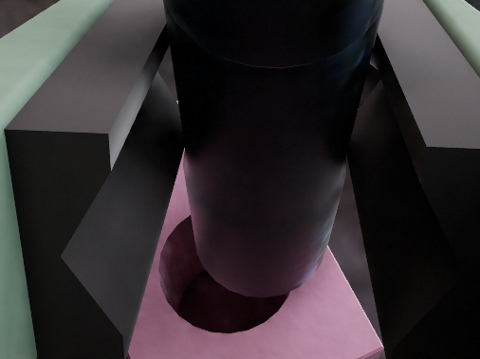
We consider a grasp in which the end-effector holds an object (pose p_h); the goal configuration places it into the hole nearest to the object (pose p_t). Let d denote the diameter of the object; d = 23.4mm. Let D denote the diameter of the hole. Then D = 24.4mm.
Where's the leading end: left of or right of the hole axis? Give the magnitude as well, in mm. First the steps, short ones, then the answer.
Leading end at x=260, y=237, hole at x=226, y=266
Gap along the axis ≈ 2.7 mm
Pushed straight in, it lands at x=261, y=243
Its miss has a component of 35.7 px right
Scale that way ≈ 5.54 px/mm
Offset = 35.7 / 5.54 = 6.4 mm
Final answer: right, 6.4 mm
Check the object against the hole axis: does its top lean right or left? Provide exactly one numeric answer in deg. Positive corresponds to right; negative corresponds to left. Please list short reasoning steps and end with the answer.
Leading end at x=260, y=237
50 mm back along its center line: x=269, y=66
If it were straight, that would be at x=259, y=79
The difference has a component of 10.6 px right
At about 8.66 px/mm, that's 10.6 / 8.66 = 1.2 mm
Its top leans asin(1.2 / 50) = 1° that way, so its leading end points left
Final answer: 1
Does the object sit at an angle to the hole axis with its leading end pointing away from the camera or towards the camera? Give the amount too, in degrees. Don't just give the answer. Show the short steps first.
Leading end at x=260, y=237
50 mm back along its center line: x=269, y=66
If it were straight, that would be at x=259, y=79
The difference has a component of 13.1 px away from the camera
At about 7.32 px/mm, that's 13.1 / 7.32 = 1.8 mm
Its top leans asin(1.8 / 50) = 2° that way, so its leading end points towards the camera
Final answer: towards, 2°
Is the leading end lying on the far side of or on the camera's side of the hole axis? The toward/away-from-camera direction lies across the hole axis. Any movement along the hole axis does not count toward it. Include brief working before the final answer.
Leading end at x=260, y=237, hole at x=226, y=266
Gap along the axis ≈ 2.7 mm
Pushed straight in, it lands at x=261, y=243
Its miss has a component of 21.0 px away from the camera
Scale that way ≈ 5.2 px/mm
Offset = 21.0 / 5.2 = 4.0 mm
Final answer: far side
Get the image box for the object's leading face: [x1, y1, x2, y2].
[194, 179, 326, 300]
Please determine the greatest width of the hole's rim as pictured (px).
137 px
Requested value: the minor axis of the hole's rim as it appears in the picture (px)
129 px
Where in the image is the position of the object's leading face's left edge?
x=194, y=241
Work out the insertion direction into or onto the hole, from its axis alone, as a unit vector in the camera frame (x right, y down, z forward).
[0.02, 0.38, 0.92]
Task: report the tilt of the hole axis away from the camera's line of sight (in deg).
19°
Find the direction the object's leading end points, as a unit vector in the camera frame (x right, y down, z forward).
[0.00, 0.42, 0.91]
